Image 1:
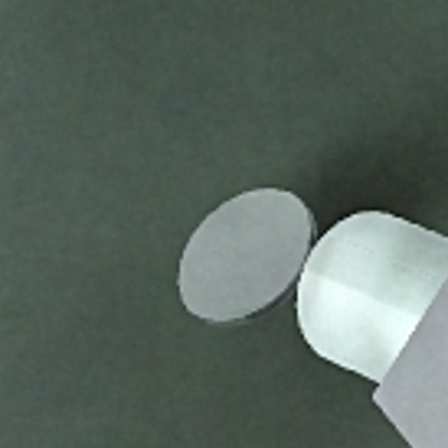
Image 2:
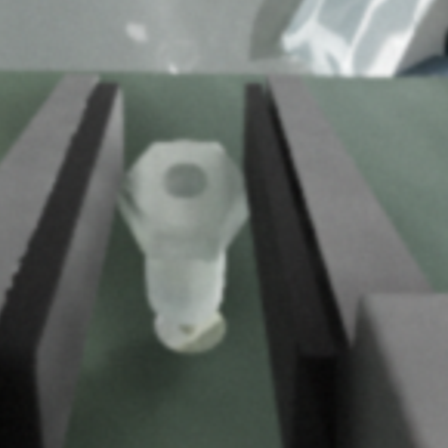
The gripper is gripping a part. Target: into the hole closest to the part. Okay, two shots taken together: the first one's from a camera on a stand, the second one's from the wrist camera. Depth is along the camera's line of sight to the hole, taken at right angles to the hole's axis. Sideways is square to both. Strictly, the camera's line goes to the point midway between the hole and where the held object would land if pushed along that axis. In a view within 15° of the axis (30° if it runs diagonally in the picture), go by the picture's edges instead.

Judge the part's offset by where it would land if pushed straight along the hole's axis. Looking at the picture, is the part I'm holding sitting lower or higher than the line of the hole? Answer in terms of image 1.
higher
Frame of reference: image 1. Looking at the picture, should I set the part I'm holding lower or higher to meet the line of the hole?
lower
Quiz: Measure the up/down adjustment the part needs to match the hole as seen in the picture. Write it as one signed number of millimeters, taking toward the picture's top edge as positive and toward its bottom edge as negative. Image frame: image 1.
-3.8 mm
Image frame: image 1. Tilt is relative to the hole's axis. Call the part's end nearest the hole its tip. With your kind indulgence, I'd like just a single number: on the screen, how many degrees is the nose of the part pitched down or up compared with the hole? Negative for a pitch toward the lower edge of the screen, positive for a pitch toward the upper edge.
-13.3°
